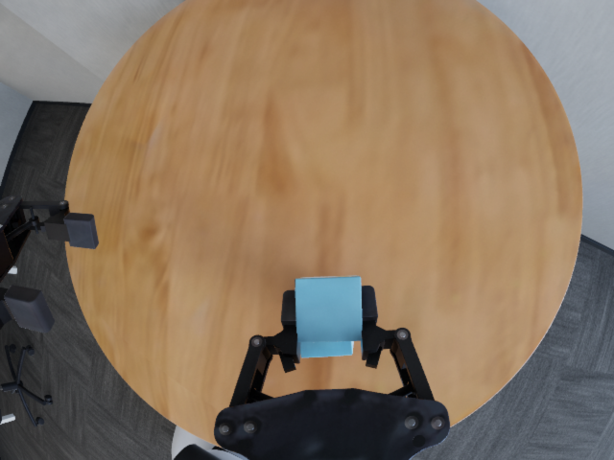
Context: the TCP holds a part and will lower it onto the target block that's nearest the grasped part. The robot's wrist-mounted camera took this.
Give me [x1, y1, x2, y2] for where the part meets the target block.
[240, 190, 430, 380]
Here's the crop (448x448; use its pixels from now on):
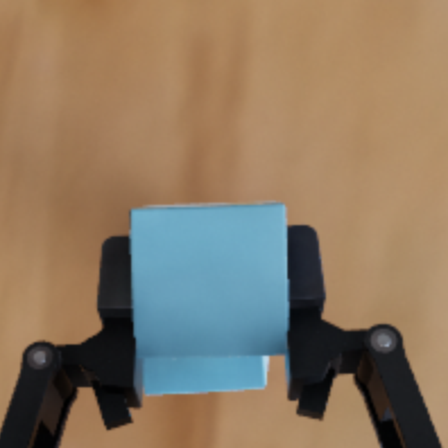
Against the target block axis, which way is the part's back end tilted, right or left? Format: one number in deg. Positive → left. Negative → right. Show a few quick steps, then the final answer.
Leading end at (213,266)
30 mm back along its center line: (209,283)
If it were straight, that would be at (198,282)
The difference has a component of 10.6 px right
At about 5.2 px/mm, that's 10.6 / 5.2 = 2.0 mm
Its back end leans asin(2.0 / 30) = 4° that way, so its leading end points left
Answer: -4
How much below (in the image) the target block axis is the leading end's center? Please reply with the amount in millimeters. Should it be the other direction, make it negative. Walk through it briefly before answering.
Leading end at (213,266), target block at (199,334)
Gap along the axis ≈ 3.8 mm
Pushed straight on, it lands at (214,264)
Its miss has a component of 69.9 px up in the image
Scale that way ≈ 4.05 px/mm
Offset = 69.9 / 4.05 = 17.3 mm
Answer: -17.3
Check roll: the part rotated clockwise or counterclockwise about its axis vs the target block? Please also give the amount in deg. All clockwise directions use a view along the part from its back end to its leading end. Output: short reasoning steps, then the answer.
Across its leading end, its midline runs from (149,268) to (277,263)
Matched to the target block, that would run from (149,272) to (277,259)
So it's rolled about 4° clockwise
Answer: clockwise, 4 deg
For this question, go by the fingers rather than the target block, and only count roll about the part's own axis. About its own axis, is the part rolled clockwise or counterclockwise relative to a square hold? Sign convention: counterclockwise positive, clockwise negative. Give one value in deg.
-1
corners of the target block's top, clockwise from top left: (131,278), (256,267), (266,388), (143,396)
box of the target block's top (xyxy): [131, 267, 266, 396]
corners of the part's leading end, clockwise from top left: (147,205), (275,200), (279,326), (151,329)
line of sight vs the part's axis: 6 deg
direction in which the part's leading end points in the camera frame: [0.10, 0.14, 0.99]
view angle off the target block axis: 13 deg
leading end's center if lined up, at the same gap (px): (197,337)
